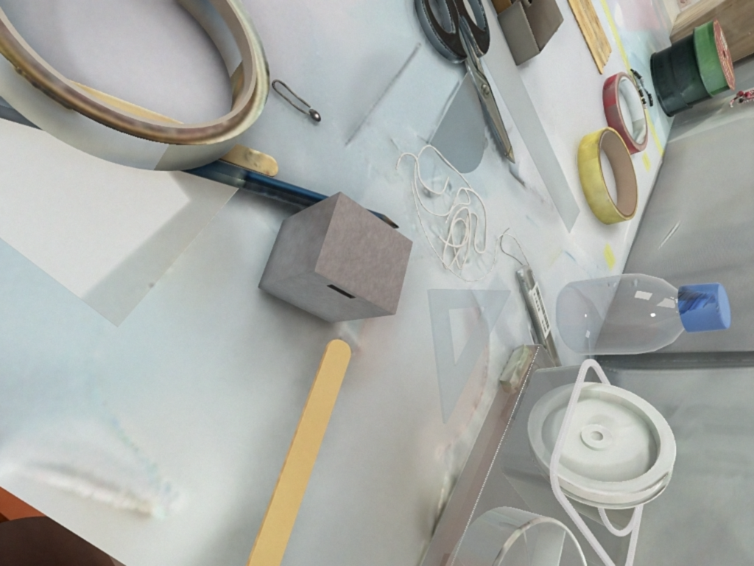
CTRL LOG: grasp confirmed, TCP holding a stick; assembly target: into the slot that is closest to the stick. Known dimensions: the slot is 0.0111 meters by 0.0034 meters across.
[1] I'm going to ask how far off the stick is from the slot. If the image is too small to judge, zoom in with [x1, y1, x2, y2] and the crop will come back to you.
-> [230, 240, 430, 440]
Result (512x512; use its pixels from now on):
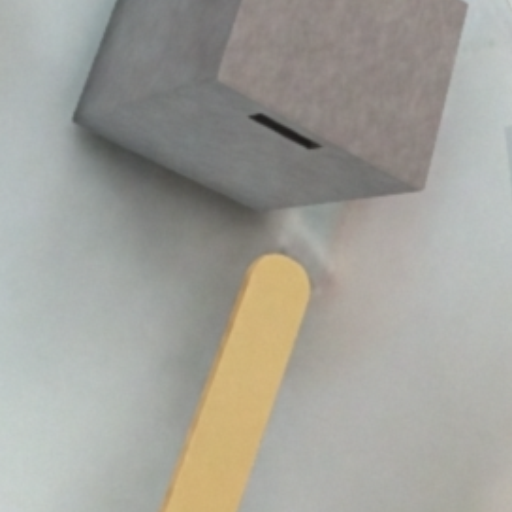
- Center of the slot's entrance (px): [285, 131]
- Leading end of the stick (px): [287, 259]
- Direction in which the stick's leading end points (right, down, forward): [0.29, -0.87, 0.40]
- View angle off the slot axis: 70.3 degrees
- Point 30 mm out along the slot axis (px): [221, 349]
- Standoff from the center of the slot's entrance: 15 mm
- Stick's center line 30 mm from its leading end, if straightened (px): [223, 485]
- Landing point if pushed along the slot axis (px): [316, 157]

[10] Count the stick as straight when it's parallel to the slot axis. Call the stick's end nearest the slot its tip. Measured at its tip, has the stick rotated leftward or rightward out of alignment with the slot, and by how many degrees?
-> Rightward, 3.6°

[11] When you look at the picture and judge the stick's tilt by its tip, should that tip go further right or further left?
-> The tip should go further left.

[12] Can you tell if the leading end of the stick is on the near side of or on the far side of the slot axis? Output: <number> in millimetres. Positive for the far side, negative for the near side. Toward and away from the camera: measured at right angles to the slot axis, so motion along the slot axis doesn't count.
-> +7

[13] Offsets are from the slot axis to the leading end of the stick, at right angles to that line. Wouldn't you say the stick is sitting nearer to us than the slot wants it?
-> No

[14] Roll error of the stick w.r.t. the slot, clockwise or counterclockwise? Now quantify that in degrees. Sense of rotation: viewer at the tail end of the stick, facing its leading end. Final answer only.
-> Counterclockwise, 2.7 degrees

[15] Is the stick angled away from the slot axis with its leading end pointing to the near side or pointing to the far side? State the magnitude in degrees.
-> Far side, 1.4 degrees

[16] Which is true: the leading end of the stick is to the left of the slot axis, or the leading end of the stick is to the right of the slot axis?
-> Right
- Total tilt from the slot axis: 3.8 degrees
